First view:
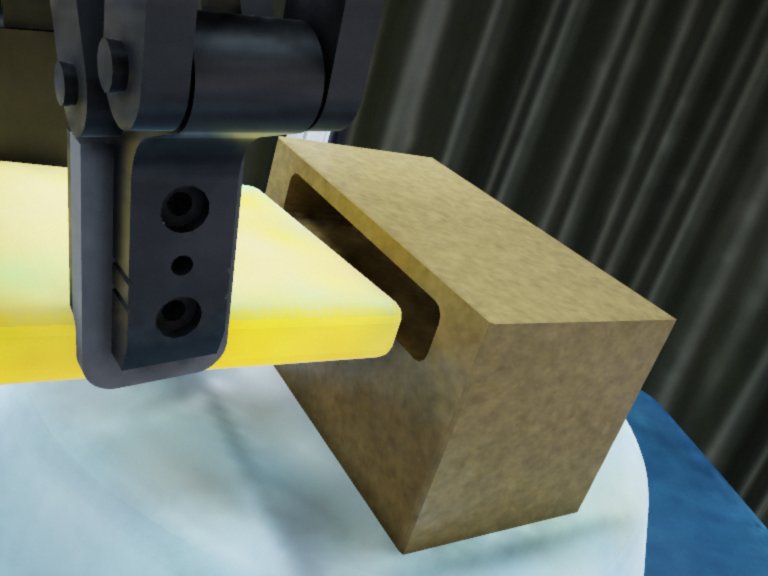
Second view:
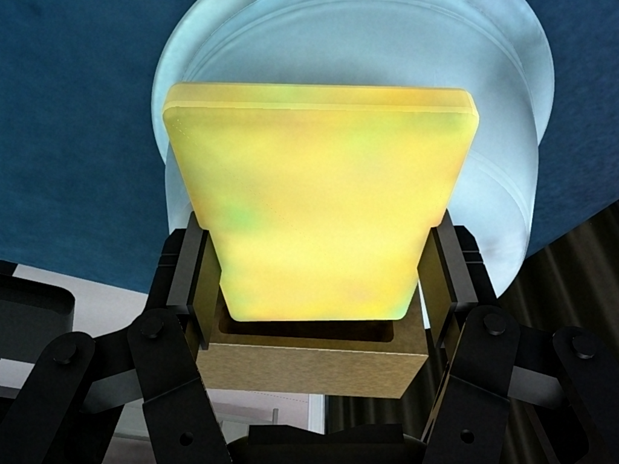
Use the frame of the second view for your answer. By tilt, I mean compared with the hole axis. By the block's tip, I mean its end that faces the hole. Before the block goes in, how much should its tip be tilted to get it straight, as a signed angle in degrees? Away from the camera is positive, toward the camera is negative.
-2°
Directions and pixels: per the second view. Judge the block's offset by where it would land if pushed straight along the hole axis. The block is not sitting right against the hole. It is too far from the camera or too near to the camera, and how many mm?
Too far from the camera, by 4.1 mm.
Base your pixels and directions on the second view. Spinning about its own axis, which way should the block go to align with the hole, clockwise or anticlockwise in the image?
It should go clockwise.
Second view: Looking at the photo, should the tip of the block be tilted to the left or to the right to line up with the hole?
To the left.
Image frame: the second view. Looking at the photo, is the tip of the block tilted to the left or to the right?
To the right.
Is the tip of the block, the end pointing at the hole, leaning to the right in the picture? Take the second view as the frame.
Yes
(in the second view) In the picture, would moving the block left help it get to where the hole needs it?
Yes
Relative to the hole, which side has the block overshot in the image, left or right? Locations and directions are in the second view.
Right
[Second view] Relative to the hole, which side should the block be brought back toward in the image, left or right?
Left
